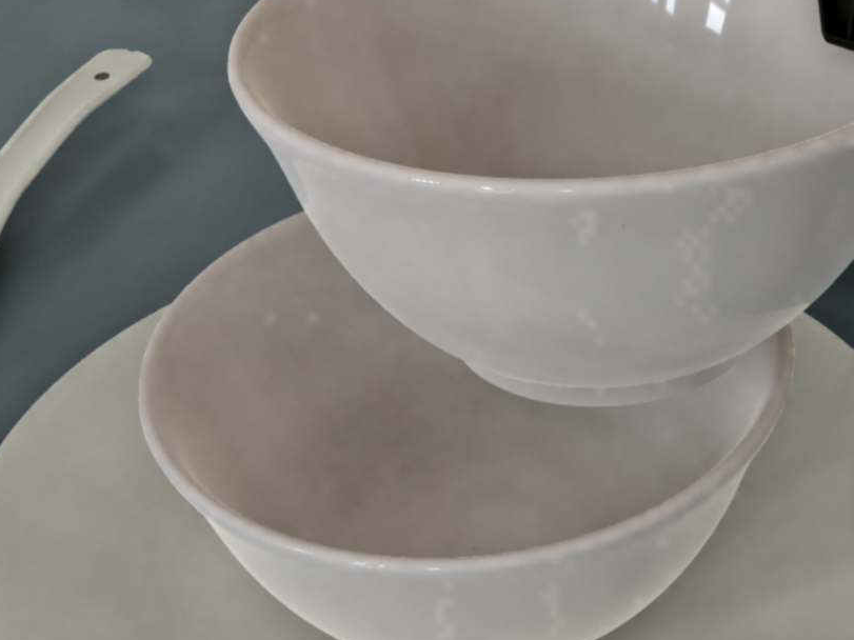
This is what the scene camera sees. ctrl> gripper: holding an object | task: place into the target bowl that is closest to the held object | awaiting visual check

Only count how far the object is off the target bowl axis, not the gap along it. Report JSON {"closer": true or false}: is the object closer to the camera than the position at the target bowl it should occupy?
{"closer": true}

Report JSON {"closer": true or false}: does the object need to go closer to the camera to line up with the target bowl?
{"closer": false}

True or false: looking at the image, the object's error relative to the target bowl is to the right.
True

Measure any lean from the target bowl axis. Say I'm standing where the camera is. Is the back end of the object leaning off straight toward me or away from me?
Away

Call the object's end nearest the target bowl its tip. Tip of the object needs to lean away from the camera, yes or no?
Yes
